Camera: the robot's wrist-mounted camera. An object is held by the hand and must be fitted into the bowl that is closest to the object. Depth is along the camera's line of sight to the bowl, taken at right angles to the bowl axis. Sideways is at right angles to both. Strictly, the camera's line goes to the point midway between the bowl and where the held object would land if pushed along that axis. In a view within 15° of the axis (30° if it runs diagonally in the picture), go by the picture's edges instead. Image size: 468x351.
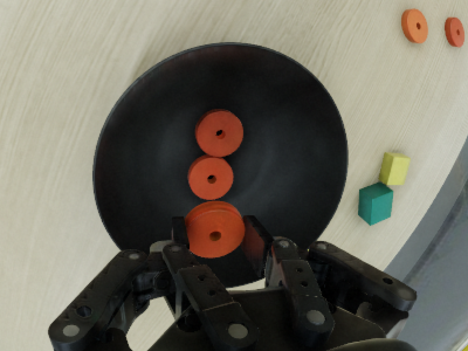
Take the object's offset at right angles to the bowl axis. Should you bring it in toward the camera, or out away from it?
In toward the camera

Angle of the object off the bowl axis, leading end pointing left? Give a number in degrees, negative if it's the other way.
-3

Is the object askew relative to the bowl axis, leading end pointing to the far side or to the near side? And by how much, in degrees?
near side, 5 deg

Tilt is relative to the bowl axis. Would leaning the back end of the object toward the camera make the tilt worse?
No
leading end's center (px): (212, 225)
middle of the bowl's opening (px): (233, 187)
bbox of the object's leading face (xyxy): [182, 199, 241, 248]
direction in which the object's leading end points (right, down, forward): [-0.06, -0.52, 0.85]
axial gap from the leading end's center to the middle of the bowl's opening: 7.9 mm
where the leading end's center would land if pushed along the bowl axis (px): (210, 219)
